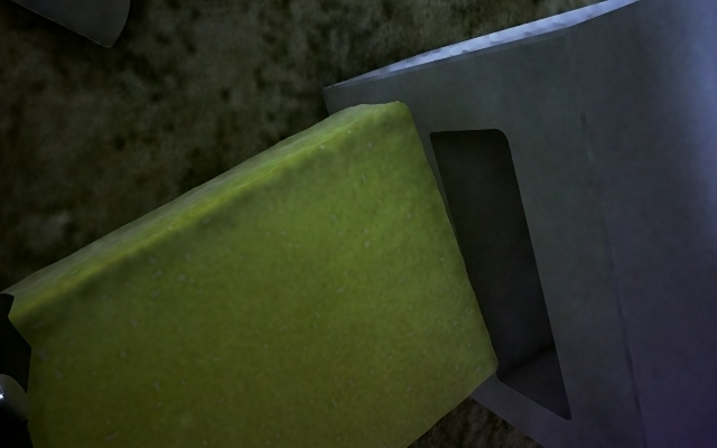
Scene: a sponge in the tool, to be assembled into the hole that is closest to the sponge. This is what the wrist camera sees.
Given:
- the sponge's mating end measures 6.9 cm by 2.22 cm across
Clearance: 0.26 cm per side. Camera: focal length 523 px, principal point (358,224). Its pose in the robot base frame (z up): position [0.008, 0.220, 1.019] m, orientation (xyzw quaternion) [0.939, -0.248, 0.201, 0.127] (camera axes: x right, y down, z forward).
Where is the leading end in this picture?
(433,237)
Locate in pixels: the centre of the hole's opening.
(500,277)
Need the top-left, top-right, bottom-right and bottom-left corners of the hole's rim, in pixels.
(428,131), (505,128), (575,425), (497,380)
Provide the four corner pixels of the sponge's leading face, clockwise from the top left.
(354,101), (409,97), (507,366), (449,333)
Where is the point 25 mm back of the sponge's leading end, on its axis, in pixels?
(346,297)
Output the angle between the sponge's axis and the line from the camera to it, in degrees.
64
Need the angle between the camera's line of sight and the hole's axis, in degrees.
58
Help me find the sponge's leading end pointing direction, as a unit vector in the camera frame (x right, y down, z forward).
[0.79, -0.51, 0.34]
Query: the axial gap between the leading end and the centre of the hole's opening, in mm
12.9
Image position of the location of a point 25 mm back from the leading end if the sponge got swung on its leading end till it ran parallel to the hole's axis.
(340,285)
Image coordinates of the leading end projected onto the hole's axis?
(459,301)
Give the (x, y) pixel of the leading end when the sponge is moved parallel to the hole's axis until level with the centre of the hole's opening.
(476,215)
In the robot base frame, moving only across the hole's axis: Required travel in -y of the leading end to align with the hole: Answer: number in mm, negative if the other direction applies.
15.8
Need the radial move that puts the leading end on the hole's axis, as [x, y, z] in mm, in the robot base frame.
[-2.1, -15.8, 3.4]
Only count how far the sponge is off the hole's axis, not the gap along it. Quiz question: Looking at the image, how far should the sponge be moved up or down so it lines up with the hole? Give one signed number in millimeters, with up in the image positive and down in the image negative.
-15.7 mm
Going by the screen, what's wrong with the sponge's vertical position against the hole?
It's high
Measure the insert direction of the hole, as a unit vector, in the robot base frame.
[0.99, -0.13, 0.00]
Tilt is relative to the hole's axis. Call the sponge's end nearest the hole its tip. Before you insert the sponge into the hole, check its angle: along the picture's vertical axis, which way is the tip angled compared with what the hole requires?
Up
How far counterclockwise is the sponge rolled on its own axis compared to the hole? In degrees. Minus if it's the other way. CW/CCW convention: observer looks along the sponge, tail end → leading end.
-3
